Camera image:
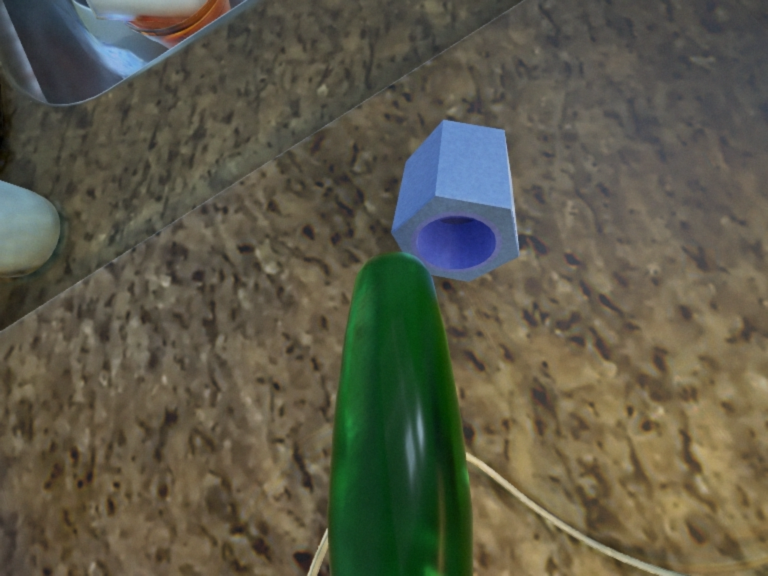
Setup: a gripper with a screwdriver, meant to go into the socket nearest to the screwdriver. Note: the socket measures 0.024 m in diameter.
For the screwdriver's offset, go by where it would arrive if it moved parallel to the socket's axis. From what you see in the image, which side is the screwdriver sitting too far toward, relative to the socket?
The left
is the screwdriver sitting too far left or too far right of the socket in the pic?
too far left
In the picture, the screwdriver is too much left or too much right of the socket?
Too much left
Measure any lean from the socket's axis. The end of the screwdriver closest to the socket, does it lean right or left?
It leans left.
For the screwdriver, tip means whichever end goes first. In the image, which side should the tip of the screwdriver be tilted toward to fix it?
Right
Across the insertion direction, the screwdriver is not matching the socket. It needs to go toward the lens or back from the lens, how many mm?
Back from the lens, 12 mm.
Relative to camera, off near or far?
Near
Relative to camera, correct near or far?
Far
